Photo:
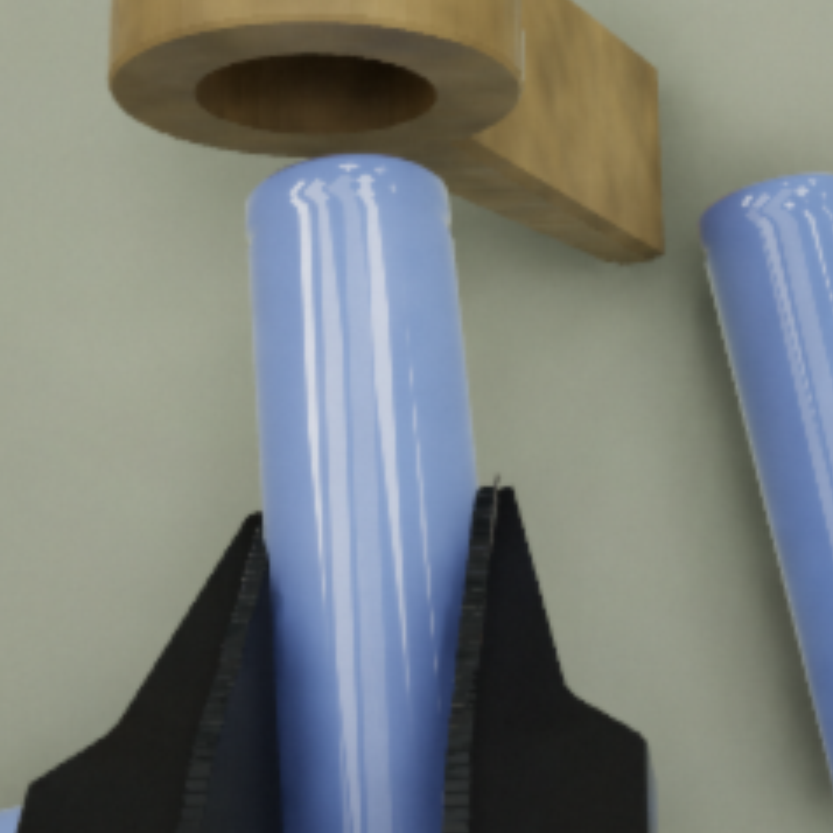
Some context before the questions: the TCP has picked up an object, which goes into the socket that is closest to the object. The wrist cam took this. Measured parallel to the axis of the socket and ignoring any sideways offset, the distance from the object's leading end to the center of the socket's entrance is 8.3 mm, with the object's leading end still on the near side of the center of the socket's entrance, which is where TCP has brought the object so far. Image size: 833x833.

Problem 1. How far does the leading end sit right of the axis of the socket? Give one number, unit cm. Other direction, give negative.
0.28
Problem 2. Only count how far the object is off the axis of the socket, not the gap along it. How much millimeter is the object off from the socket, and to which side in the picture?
2.8 mm to the right
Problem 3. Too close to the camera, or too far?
Too far.
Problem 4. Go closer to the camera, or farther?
Closer.
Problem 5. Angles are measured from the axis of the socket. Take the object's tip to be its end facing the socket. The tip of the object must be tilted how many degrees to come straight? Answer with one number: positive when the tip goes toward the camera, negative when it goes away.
+8.7°
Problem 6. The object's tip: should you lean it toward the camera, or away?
toward
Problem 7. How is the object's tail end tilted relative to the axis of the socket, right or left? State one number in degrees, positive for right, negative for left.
4.5
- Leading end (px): (345, 193)
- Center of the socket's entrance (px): (315, 96)
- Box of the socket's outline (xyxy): [193, 53, 436, 134]
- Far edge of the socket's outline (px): (315, 134)
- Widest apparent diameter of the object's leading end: 202 px
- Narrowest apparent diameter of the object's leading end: 86 px
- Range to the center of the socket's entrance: 17.6 cm
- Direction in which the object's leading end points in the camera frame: [-0.07, -0.90, 0.42]
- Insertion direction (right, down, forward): [0.01, -0.96, 0.28]
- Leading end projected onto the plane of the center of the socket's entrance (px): (346, 104)
